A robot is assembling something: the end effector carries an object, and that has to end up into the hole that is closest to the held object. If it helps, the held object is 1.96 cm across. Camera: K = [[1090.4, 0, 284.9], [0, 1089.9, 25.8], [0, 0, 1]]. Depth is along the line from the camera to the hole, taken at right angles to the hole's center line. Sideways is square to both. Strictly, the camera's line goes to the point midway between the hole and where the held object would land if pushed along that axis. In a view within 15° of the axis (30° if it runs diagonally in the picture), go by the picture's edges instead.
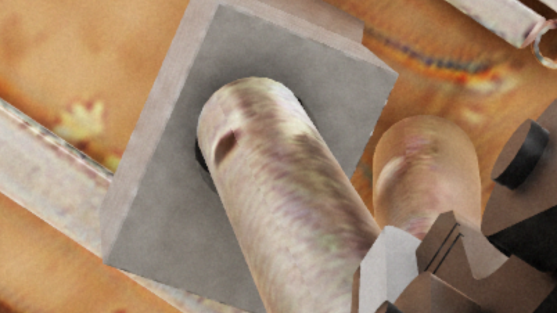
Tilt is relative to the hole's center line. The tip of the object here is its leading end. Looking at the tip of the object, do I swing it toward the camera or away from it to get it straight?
Away

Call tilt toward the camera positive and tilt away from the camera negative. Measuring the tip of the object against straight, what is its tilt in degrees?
+5.8°

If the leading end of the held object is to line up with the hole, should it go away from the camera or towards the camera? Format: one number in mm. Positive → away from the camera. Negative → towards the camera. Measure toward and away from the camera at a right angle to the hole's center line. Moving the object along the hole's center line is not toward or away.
+6
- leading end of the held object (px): [251, 128]
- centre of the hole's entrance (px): [258, 146]
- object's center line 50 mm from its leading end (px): [321, 265]
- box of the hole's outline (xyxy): [194, 84, 320, 207]
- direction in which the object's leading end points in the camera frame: [-0.22, -0.29, 0.93]
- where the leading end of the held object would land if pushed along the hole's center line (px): [246, 120]
